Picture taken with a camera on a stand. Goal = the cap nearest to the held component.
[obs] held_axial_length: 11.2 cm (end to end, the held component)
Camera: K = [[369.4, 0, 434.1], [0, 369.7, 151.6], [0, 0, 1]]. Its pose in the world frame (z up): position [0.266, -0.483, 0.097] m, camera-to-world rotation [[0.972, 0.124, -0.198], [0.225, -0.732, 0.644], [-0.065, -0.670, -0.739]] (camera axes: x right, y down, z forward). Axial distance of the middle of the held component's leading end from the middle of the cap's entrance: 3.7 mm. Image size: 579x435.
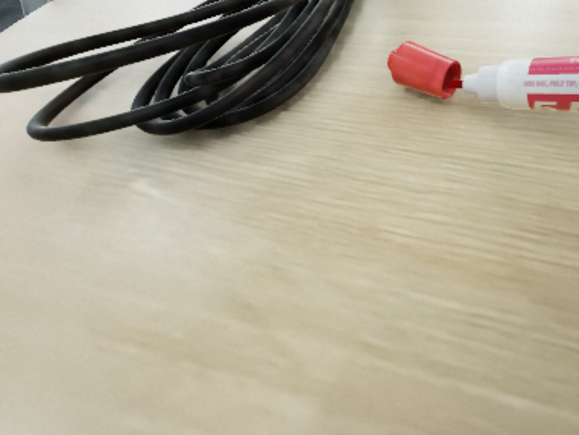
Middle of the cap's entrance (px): (451, 80)
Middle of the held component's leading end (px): (449, 84)
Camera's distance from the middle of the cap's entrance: 14.6 cm
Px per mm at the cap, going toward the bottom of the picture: 2.6
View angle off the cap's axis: 63.0°
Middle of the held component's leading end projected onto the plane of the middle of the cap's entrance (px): (441, 81)
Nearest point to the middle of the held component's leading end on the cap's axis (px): (459, 83)

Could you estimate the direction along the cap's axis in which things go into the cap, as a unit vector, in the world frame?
[-0.93, 0.37, 0.00]

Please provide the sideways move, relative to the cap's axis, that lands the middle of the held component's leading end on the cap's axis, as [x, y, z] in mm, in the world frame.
[2.6, 6.4, -4.0]

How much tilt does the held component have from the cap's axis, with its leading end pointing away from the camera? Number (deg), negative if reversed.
+1.7

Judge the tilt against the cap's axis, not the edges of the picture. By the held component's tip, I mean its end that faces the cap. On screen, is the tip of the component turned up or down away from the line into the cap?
down

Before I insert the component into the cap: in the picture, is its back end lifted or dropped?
Lifted

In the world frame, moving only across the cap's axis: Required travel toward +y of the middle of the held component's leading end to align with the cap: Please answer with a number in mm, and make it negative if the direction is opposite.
+6

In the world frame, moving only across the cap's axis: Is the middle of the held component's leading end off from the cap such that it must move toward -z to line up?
Yes

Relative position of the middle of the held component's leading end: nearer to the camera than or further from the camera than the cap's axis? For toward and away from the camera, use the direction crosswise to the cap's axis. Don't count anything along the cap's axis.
Nearer

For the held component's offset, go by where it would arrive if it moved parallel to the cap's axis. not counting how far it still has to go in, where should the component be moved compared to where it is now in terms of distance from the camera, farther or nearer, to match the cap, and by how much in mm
farther, 8 mm
